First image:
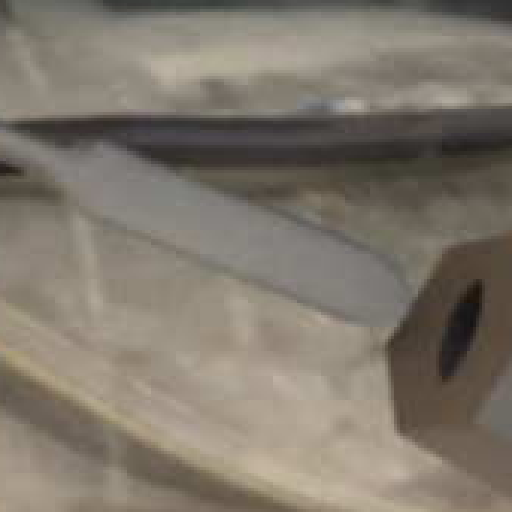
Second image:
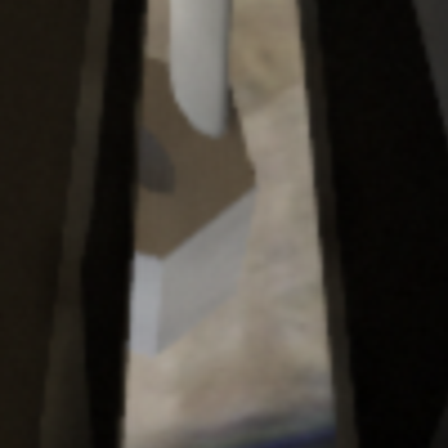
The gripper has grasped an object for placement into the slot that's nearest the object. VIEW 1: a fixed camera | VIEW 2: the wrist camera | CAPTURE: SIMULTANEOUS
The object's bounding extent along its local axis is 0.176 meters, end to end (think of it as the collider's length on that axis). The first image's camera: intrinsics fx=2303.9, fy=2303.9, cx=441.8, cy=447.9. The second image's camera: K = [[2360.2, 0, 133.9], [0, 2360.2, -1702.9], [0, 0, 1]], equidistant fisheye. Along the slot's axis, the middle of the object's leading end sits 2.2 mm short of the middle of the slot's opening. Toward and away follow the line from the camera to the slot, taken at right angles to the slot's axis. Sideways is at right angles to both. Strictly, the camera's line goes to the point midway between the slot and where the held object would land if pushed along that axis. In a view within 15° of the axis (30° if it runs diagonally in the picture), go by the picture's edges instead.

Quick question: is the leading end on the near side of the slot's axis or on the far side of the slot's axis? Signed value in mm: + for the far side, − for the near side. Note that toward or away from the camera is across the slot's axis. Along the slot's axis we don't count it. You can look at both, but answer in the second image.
1.8

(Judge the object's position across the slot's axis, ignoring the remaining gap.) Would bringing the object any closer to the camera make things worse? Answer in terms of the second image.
No

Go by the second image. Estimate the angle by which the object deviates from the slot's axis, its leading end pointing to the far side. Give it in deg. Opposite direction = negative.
-8

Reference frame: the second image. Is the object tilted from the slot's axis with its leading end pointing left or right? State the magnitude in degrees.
right, 1 degree

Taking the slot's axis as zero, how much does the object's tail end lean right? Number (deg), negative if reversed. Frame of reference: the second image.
-1
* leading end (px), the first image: (409, 304)
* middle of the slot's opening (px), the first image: (460, 330)
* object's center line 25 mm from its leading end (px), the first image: (135, 194)
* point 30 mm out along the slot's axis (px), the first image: (154, 147)
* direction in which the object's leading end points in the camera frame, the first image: [0.79, 0.29, 0.54]
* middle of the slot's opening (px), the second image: (136, 151)
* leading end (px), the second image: (197, 125)
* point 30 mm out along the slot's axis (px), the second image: (139, 31)
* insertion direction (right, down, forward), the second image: [-0.01, 0.88, 0.48]
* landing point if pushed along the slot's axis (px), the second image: (196, 133)
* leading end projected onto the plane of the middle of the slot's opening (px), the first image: (430, 316)
